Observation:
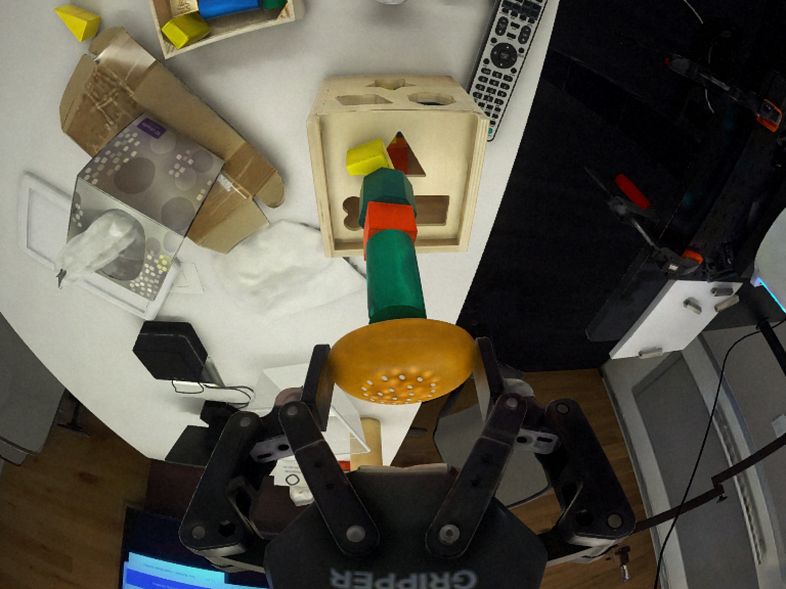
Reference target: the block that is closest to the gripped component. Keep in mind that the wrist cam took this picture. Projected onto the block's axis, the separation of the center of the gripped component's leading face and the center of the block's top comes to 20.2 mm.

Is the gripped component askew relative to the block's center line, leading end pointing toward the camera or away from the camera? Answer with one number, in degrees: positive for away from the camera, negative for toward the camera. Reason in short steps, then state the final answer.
Leading end at (402, 356)
10 mm back along its center line: (404, 375)
If it were straight, that would be at (404, 374)
The difference has a component of 0.9 px away from the camera
At about 1.01 px/mm, that's 0.9 / 1.01 = 0.9 mm
Its tail end leans asin(0.9 / 10) = 5° that way, so its leading end points toward the camera
Answer: -5
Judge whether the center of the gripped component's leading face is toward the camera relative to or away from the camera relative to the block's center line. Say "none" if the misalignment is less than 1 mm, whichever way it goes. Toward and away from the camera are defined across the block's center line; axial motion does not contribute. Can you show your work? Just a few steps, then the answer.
Leading end at (402, 356), block at (398, 323)
Gap along the axis ≈ 20.2 mm
Pushed straight on, it lands at (398, 323)
Its miss has a component of 0.1 px toward the camera
Scale that way ≈ 1.16 px/mm
Offset = 0.1 / 1.16 = 0.1 mm
Answer: none
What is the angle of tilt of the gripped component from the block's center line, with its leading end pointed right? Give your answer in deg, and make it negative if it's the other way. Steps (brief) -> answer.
Leading end at (402, 356)
10 mm back along its center line: (404, 375)
If it were straight, that would be at (404, 374)
The difference has a component of 0.1 px left
At about 2.14 px/mm, that's 0.1 / 2.14 = 0.0 mm
Its tail end leans asin(0.0 / 10) = 0° that way
Answer: 0
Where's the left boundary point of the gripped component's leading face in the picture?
(329, 363)
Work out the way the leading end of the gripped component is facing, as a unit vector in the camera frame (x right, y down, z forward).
[-0.07, -0.80, 0.60]
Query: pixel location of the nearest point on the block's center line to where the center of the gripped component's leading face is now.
(401, 357)
